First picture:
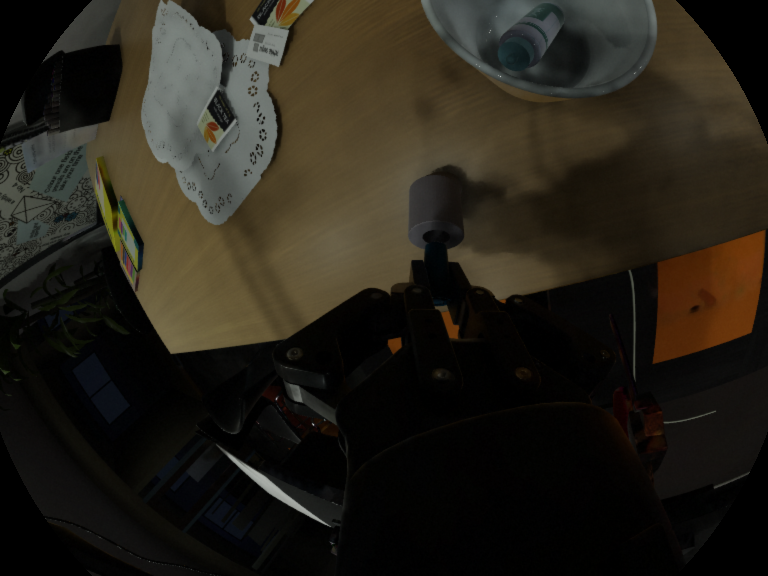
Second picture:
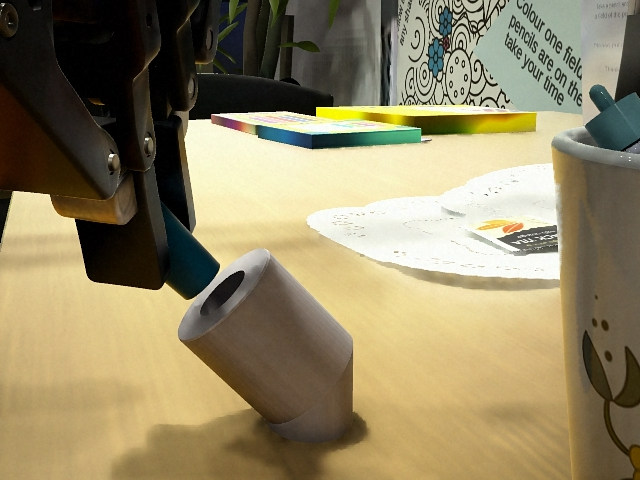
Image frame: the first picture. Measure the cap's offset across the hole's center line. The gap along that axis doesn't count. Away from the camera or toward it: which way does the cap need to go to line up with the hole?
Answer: toward
